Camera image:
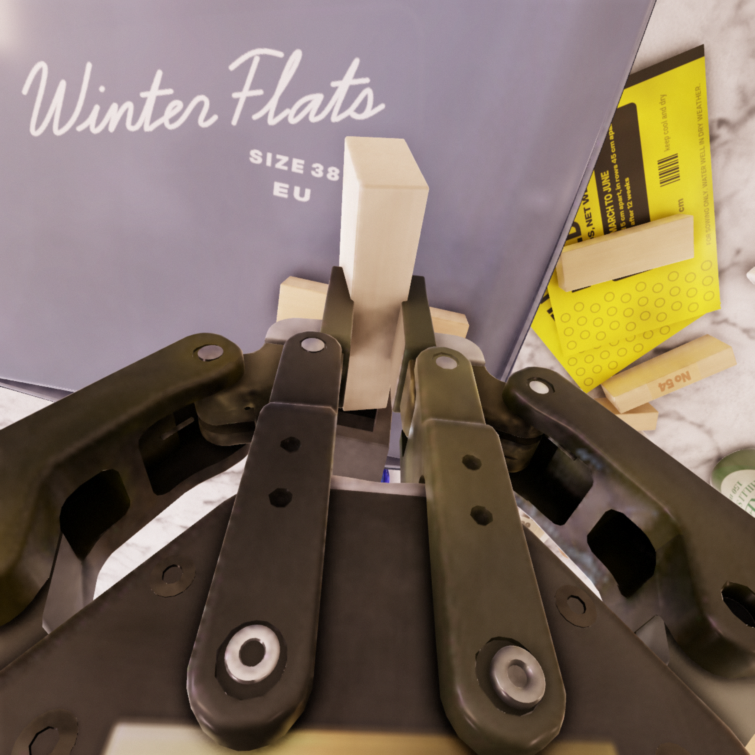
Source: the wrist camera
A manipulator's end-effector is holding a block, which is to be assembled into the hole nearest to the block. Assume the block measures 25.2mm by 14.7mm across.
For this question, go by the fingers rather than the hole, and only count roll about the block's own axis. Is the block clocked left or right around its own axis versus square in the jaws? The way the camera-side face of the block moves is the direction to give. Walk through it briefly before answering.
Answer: Across its leading end, its midline runs from (338,382) to (380,380)
Square in the fingers, that would run from (338,379) to (380,383)
So it's rolled about 11° right
Answer: right
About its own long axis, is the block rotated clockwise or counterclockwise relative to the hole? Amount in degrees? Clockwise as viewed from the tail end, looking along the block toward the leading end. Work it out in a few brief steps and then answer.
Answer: Across its leading end, its midline runs from (338,382) to (380,380)
Matched to the hole, that would run from (338,377) to (380,385)
So it's rolled about 17° counterclockwise
Answer: counterclockwise, 17°
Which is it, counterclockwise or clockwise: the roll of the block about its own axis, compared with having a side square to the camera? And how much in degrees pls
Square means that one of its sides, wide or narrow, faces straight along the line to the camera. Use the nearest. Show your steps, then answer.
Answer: Across its leading end, its midline runs from (338,382) to (380,380)
Square to the camera, that would run from (338,379) to (380,383)
So it's rolled about 13° counterclockwise
Answer: counterclockwise, 13°
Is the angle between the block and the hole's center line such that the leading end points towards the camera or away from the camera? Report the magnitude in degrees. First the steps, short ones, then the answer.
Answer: If it were straight, the block would be seen about 64° from end-on
It's seen about 41° from end-on
Its tail end leans 64 - 41 = 23° towards the camera, so its leading end points away from the camera
Answer: away, 23°
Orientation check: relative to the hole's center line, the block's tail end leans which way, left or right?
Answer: left
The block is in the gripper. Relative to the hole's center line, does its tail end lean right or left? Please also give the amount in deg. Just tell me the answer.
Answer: left, 3°
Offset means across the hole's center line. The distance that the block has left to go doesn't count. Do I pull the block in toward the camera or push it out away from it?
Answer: Pull it in toward the camera, 6.2 mm.
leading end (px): (359,381)
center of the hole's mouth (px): (355,407)
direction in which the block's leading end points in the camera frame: [-0.10, 0.66, 0.75]
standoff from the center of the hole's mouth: 7.2 mm
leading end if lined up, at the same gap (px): (359,389)
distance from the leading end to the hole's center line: 6.2 mm
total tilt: 23°
